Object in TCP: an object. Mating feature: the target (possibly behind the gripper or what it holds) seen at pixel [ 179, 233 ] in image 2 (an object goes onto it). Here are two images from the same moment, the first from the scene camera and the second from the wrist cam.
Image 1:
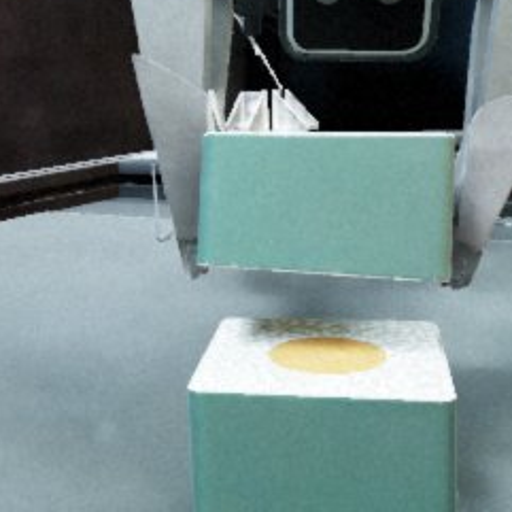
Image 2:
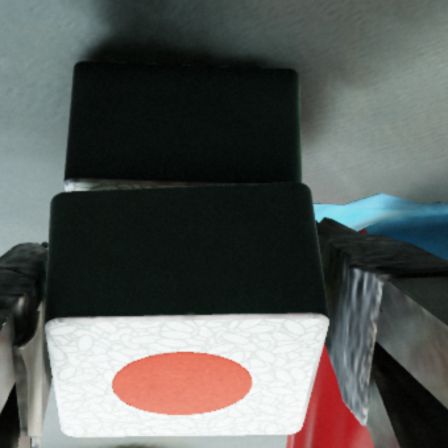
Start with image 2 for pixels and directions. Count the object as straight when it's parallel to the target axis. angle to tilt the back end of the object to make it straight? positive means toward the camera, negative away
-11°
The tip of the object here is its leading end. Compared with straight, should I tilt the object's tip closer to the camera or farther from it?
Closer to the camera.
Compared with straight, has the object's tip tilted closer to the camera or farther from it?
Farther from the camera.
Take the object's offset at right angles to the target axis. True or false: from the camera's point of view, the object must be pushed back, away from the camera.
True
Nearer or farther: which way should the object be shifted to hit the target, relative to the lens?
Farther
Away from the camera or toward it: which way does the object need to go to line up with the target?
away
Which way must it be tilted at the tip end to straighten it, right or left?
right
